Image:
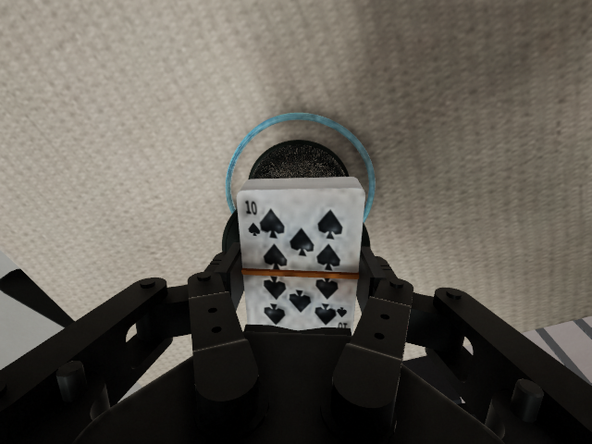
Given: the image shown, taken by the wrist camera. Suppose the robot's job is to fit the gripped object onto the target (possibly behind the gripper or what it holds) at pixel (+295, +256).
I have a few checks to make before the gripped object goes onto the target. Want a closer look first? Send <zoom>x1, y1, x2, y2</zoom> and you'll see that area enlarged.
<zoom>130, 130, 390, 390</zoom>
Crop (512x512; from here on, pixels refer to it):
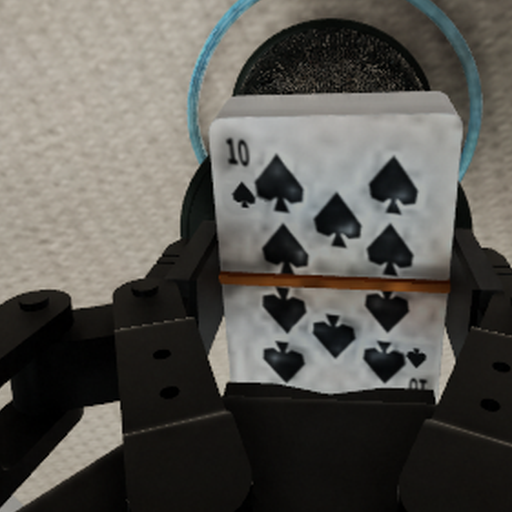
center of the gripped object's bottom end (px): x=336, y=244
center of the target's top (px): x=324, y=247
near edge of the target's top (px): x=333, y=110
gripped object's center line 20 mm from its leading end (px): x=335, y=286
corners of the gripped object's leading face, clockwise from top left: x=212, y=95, x=454, y=90, x=438, y=366, x=243, y=366
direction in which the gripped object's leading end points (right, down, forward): [0.04, -0.40, 0.91]
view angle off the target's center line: 35°
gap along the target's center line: 9.0 mm
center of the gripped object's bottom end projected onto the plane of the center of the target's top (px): x=337, y=226
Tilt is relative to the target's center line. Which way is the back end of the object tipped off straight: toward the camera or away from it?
The back end is tipped toward the camera.
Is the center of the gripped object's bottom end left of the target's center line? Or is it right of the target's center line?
right
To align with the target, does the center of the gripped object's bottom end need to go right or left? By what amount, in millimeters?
left, 3.2 mm
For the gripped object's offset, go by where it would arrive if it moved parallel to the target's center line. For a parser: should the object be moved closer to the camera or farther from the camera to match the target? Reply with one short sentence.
It should be moved farther from the camera.
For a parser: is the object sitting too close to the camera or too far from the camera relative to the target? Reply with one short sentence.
It is too close to the camera.
